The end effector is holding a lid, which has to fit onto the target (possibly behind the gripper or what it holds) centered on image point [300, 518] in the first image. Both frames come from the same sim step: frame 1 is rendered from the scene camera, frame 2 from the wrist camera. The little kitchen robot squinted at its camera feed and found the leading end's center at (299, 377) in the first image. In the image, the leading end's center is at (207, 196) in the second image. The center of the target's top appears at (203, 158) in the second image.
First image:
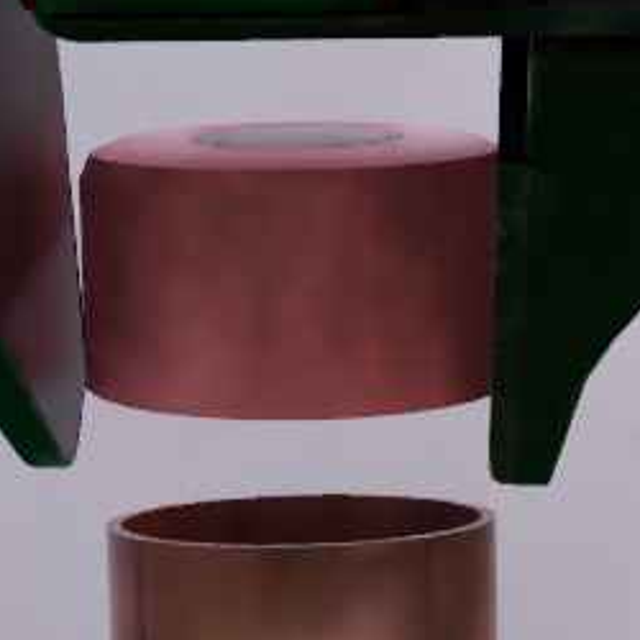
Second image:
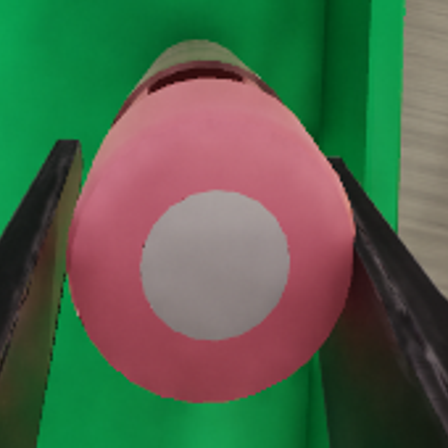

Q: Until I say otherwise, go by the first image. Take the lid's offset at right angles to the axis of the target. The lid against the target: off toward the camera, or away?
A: toward the camera

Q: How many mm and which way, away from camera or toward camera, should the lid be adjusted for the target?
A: 3.5 mm away from the camera.

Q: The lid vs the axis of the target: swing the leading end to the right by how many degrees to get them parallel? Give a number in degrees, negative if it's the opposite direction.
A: 1

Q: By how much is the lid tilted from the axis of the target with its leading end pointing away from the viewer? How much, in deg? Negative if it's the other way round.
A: 6

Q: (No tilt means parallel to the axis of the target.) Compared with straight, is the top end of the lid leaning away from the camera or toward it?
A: Toward

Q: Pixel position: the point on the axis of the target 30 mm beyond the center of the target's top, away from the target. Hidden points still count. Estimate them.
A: (293, 234)

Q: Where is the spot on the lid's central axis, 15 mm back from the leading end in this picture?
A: (296, 234)

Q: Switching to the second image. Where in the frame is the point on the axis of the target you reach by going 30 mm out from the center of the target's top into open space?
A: (207, 201)

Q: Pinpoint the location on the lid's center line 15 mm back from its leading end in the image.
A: (212, 233)

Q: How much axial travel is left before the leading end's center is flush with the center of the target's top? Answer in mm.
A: 15.2 mm

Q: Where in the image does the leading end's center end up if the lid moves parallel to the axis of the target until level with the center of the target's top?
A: (205, 175)

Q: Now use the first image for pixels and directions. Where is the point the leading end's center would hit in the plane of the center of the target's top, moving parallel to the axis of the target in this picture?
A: (302, 522)
